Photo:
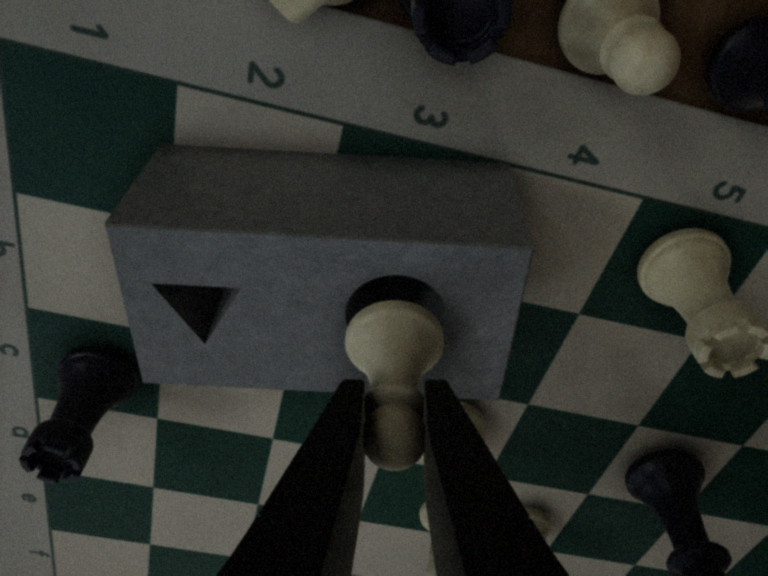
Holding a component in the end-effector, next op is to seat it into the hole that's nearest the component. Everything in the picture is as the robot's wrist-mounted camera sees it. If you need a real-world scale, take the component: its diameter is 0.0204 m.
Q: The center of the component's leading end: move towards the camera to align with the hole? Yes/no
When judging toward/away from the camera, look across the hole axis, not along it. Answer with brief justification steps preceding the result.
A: Leading end at (394, 335), hole at (395, 316)
Gap along the axis ≈ 3.2 mm
Pushed straight in, it lands at (394, 325)
Its miss has a component of 9.2 px away from the camera
Scale that way ≈ 3.61 px/mm
Offset = 9.2 / 3.61 = 2.5 mm
Answer: Yes
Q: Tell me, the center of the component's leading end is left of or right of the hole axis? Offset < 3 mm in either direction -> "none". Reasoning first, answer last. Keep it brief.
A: Leading end at (394, 335), hole at (395, 316)
Gap along the axis ≈ 3.2 mm
Pushed straight in, it lands at (394, 325)
Its miss has a component of 0.9 px left
Scale that way ≈ 4.69 px/mm
Offset = 0.9 / 4.69 = 0.2 mm
Answer: none
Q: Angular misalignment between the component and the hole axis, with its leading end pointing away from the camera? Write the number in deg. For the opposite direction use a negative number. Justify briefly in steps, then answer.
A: Leading end at (394, 335)
30 mm back along its center line: (394, 452)
If it were straight, that would be at (393, 449)
The difference has a component of 3.1 px away from the camera
At about 3.75 px/mm, that's 3.1 / 3.75 = 0.8 mm
Its tail end leans asin(0.8 / 30) = 2° that way, so its leading end points towards the camera
Answer: -2
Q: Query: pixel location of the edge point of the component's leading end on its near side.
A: (394, 297)
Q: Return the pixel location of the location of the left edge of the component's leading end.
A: (345, 335)
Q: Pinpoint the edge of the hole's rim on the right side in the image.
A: (446, 316)
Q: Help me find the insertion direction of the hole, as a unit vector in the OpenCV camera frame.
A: [0.02, -0.60, 0.80]
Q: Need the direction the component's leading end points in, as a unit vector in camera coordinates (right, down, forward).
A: [0.01, -0.62, 0.78]
